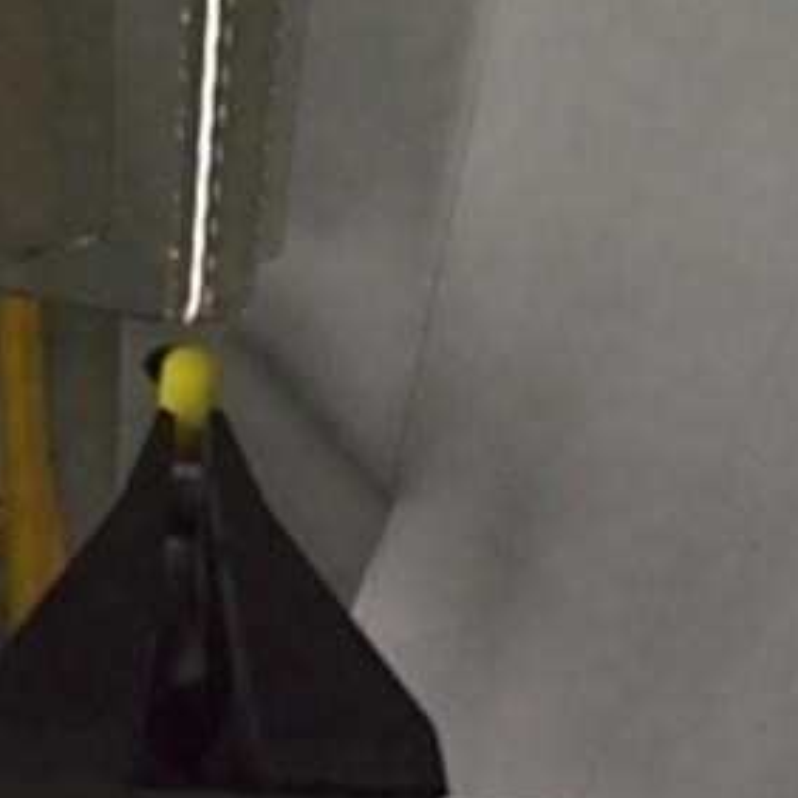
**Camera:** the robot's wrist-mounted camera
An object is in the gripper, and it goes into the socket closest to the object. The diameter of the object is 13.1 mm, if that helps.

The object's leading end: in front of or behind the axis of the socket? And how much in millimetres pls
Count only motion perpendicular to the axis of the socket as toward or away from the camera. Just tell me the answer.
Behind, 2.9 mm

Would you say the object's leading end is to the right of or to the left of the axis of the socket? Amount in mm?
Left, 0.3 mm

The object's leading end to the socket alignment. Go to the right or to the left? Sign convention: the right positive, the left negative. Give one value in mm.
+0.3

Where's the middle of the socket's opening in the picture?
x=183, y=506

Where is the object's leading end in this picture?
x=186, y=443

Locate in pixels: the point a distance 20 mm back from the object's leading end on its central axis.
x=190, y=371

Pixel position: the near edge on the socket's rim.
x=181, y=534

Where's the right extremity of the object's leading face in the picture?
x=217, y=445

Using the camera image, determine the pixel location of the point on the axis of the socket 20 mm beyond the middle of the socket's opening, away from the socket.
x=187, y=447

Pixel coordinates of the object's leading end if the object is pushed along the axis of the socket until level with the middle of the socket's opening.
x=182, y=496
